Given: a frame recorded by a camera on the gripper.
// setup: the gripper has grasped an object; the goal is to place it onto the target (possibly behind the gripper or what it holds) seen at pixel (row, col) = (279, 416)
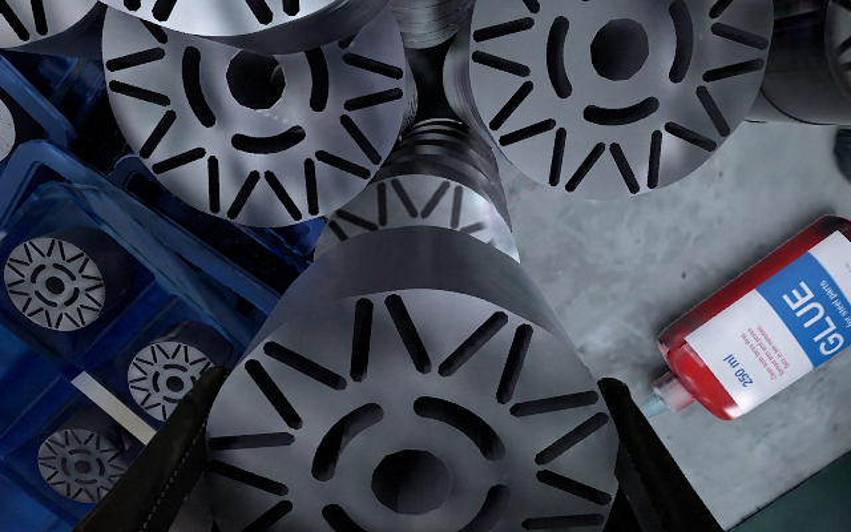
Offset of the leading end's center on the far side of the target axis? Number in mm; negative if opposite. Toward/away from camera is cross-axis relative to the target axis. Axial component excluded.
3.4
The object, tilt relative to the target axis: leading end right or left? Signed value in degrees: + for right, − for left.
0
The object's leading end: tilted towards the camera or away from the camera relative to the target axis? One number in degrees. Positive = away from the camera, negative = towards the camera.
-1
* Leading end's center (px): x=415, y=369
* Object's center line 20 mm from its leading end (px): x=413, y=415
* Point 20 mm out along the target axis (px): x=415, y=299
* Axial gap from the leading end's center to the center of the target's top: 60.3 mm
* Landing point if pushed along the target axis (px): x=417, y=288
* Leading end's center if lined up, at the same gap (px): x=413, y=357
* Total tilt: 1°
